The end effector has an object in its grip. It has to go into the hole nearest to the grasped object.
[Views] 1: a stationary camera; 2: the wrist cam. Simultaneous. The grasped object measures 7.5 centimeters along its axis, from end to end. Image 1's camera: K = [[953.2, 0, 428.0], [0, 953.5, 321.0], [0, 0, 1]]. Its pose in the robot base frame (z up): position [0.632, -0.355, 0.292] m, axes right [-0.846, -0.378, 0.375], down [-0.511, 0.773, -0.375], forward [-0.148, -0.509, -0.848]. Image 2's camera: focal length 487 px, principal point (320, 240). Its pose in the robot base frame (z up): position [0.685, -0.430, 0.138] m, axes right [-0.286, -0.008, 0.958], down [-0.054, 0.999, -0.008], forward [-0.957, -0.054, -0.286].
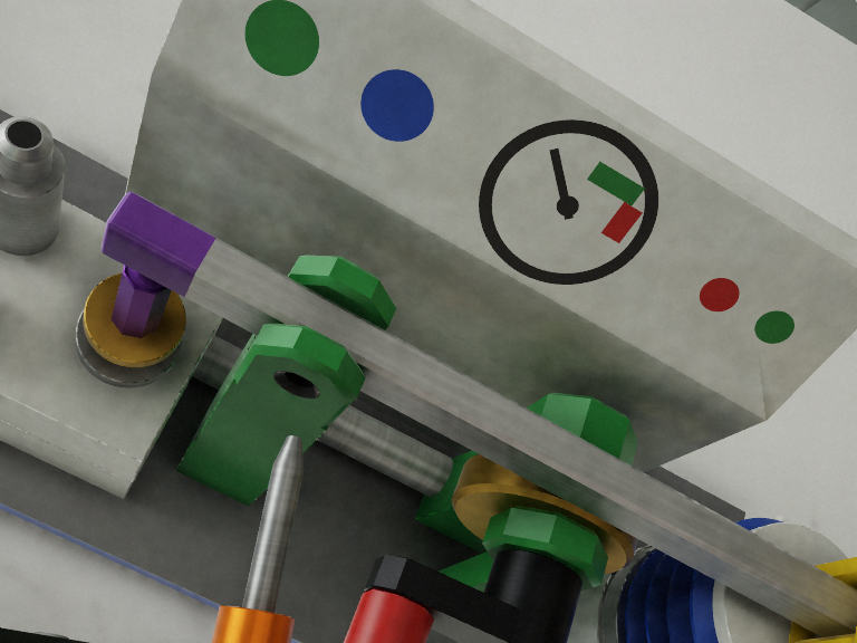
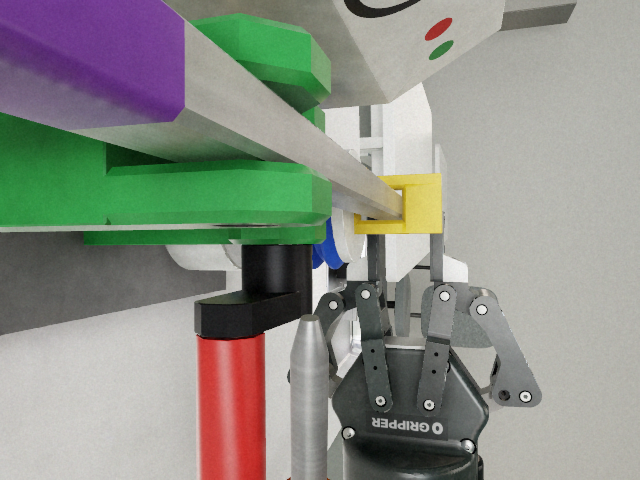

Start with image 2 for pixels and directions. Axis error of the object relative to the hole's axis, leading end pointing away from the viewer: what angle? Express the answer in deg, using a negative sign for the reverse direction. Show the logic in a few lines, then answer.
If it were straight, the object would be seen about 98° from end-on
It's seen about 113° from end-on
Its tail end leans 113 - 98 = 15° away from the viewer, so its leading end points toward the viewer
Answer: -15
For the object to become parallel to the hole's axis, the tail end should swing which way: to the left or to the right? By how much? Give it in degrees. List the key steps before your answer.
Leading end at (309, 317)
20 mm back along its center line: (309, 433)
If it were straight, that would be at (310, 451)
The difference has a component of 1.0 px to the right
At about 6.43 px/mm, that's 1.0 / 6.43 = 0.2 mm
Its tail end leans asin(0.2 / 20) = 1° that way, so its leading end points to the left
Answer: 1° left
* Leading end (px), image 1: (294, 437)
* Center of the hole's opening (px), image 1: (296, 384)
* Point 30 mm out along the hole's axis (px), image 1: (233, 513)
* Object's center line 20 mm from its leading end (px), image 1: (273, 540)
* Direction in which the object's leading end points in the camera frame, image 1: [0.15, -0.92, 0.37]
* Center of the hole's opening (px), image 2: (245, 225)
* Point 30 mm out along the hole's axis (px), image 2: (246, 427)
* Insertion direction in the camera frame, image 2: [0.00, -1.00, 0.01]
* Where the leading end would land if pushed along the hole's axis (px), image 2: (309, 225)
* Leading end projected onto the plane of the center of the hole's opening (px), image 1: (322, 378)
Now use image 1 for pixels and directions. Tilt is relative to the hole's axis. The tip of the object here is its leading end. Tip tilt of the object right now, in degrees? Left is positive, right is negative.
+13°
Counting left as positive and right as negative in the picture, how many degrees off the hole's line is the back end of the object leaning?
-13°
